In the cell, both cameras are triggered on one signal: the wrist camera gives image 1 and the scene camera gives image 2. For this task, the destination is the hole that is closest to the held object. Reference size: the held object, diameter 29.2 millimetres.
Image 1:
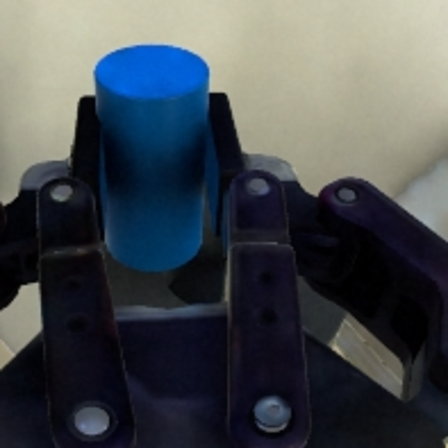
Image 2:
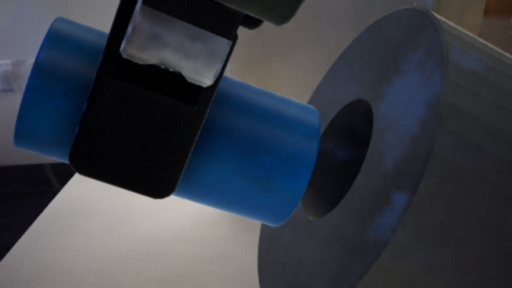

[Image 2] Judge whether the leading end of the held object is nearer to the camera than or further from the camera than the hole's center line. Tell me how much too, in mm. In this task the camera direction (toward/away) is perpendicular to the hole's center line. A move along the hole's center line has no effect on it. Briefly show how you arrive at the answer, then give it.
Image 2: leading end at (293, 166), hole at (335, 158)
Image 1: leading end at (153, 238), hole at (216, 267)
Let g be the gap along the axis, d the offset away from image 2's camera, and s the offset downward in image 2
s ≈ 6.1 mm
In image 2 it looks 7.9 mm out along the axis: 0.92 g + 0.38 d - 0.01 s = 7.9
In image 1 it looks -19.8 mm across the axis (right is positive): 0.89 d - 0.45 s = -19.8
Solving: g = 16.6 mm, d = -19.2 mm
Answer: nearer, 19.2 mm
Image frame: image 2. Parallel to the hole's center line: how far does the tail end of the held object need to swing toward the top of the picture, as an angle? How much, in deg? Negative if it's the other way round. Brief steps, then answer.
Leading end at (293, 166)
50 mm back along its center line: (82, 96)
If it were straight, that would be at (89, 76)
The difference has a component of 21.6 px toward the bottom of the picture
At about 4.68 px/mm, that's 21.6 / 4.68 = 4.6 mm
Its tail end leans asin(4.6 / 50) = 5° that way, so its leading end points toward the top of the picture
Answer: 5
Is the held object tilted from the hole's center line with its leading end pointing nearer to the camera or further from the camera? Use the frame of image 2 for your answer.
nearer
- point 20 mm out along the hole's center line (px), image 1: (219, 228)
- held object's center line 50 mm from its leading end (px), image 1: (152, 101)
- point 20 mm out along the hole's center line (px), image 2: (269, 128)
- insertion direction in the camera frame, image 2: [0.88, 0.39, 0.27]
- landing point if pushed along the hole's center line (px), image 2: (353, 192)
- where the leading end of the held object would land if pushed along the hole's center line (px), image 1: (154, 269)
